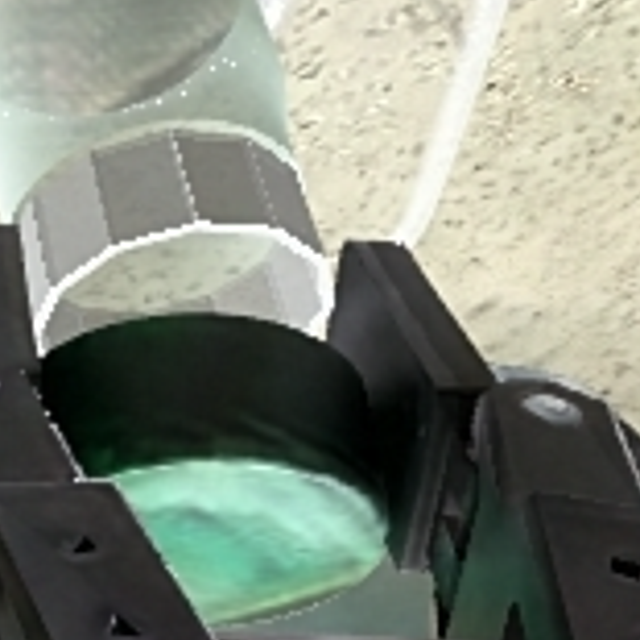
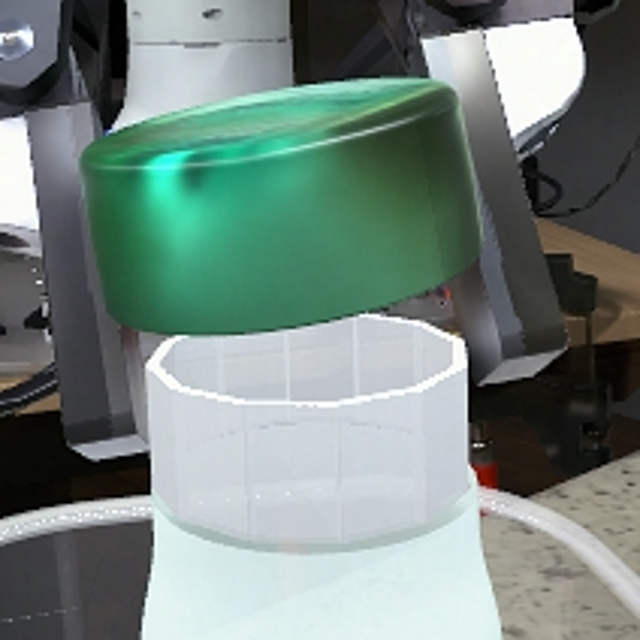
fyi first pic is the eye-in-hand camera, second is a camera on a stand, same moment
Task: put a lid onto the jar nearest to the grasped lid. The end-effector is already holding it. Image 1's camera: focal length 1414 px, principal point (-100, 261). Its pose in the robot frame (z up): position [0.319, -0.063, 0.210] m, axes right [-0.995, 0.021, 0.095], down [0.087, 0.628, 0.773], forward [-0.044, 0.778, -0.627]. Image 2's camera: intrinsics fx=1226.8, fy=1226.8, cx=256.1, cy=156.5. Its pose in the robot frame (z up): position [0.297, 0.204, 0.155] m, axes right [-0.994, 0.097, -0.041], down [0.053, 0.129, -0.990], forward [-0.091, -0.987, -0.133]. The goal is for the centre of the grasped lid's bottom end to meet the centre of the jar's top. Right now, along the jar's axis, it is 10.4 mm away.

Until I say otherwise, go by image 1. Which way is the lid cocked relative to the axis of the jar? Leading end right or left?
Right
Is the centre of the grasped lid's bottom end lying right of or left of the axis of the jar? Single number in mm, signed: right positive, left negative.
-2.7
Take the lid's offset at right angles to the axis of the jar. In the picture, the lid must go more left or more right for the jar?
More right
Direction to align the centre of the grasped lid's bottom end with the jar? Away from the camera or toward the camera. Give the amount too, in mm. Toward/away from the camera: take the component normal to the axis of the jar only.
Toward, 3.1 mm
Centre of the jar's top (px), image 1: (180, 322)
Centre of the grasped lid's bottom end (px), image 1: (181, 416)
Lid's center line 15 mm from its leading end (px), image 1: (192, 535)
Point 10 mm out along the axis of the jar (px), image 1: (200, 393)
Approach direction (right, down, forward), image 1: [-0.10, -0.77, 0.63]
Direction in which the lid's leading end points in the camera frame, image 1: [0.04, -0.79, 0.61]
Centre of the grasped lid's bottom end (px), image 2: (293, 271)
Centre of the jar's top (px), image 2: (307, 353)
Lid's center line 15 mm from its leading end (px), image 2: (269, 136)
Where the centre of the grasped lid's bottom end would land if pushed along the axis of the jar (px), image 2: (296, 363)
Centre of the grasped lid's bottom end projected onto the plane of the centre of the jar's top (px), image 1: (162, 342)
